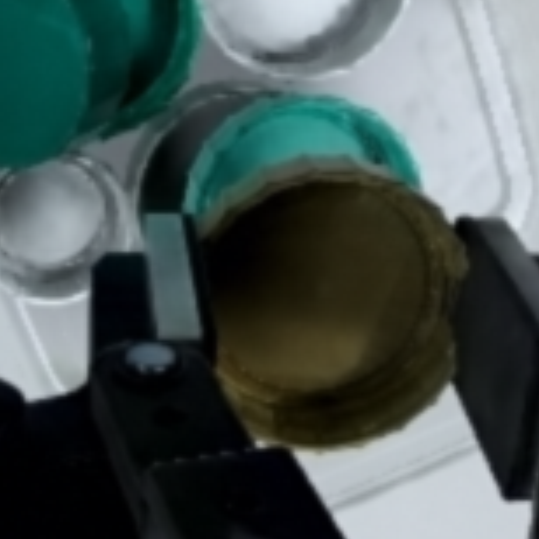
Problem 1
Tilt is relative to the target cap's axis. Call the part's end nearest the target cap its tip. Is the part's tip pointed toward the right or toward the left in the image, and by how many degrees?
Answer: Toward the right, 7°
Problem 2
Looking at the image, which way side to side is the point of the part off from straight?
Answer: Right
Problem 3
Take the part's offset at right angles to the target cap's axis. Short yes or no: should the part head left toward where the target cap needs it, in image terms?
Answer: No
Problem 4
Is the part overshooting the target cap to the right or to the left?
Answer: left
